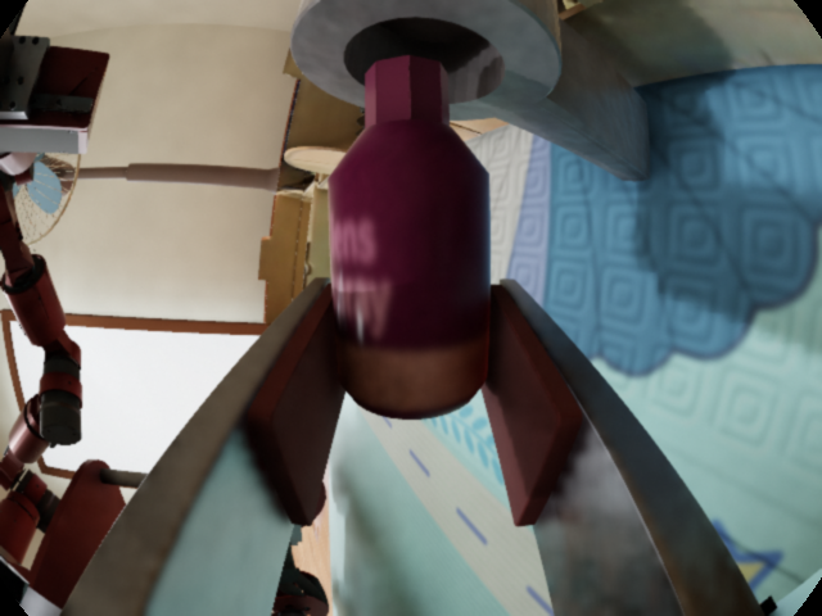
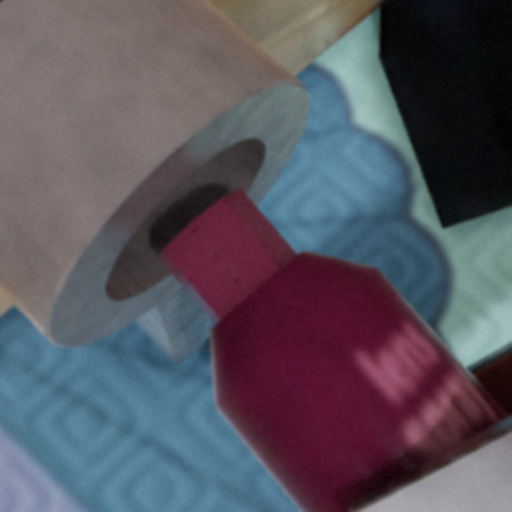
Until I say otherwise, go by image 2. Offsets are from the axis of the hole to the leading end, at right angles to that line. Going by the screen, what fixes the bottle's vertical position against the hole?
Bring it lower
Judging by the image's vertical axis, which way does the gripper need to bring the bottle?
Down
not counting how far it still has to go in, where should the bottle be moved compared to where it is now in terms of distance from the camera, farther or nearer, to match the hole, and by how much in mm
farther, 3.4 mm
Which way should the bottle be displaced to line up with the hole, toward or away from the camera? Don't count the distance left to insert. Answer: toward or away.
away
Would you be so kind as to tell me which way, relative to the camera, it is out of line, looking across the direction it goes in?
Toward the camera
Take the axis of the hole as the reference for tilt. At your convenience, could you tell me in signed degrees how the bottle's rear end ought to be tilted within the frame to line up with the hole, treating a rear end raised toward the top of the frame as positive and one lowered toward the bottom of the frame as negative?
+5°
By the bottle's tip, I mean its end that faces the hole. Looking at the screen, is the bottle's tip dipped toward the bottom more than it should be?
No
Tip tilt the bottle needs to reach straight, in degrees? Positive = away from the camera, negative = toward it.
+9°
